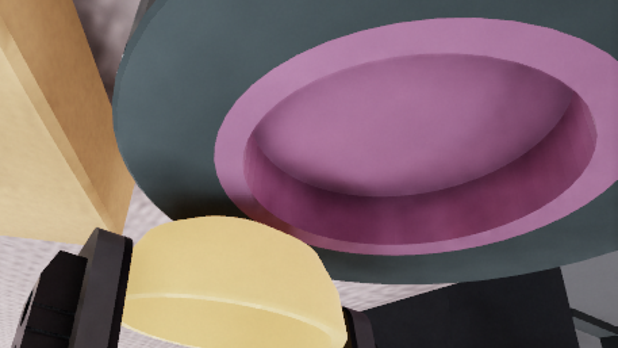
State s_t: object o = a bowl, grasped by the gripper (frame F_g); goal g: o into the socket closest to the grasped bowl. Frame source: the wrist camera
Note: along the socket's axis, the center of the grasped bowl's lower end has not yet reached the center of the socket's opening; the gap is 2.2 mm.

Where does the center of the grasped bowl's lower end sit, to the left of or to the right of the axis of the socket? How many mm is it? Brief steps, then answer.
Leading end at (230, 242), socket at (396, 174)
Gap along the axis ≈ 2.2 mm
Pushed straight in, it lands at (231, 233)
Its miss has a component of 157.5 px to the left
Scale that way ≈ 5.28 px/mm
Offset = 157.5 / 5.28 = 29.8 mm
So: 29.8 mm left

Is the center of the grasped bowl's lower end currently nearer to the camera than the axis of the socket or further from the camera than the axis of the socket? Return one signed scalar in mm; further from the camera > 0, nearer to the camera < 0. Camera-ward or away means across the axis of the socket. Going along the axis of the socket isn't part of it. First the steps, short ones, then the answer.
Leading end at (230, 242), socket at (396, 174)
Gap along the axis ≈ 2.2 mm
Pushed straight in, it lands at (231, 233)
Its miss has a component of 64.9 px further from the camera
Scale that way ≈ 2.63 px/mm
Offset = 64.9 / 2.63 = 24.7 mm
So: 24.7

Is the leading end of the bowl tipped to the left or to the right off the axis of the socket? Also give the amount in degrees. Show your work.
Leading end at (230, 242)
10 mm back along its center line: (225, 285)
If it were straight, that would be at (225, 284)
The difference has a component of 0.2 px to the left
At about 4.67 px/mm, that's 0.2 / 4.67 = 0.0 mm
Its rear end leans asin(0.0 / 10) = 0° that way
So: 0°

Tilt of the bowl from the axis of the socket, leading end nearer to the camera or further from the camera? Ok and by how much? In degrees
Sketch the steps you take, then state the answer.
If it were straight, the bowl would be seen about 64° from end-on
It's seen about 67° from end-on
Its rear end leans 67 - 64 = 3° further from the camera, so its leading end points nearer to the camera
So: 3° nearer
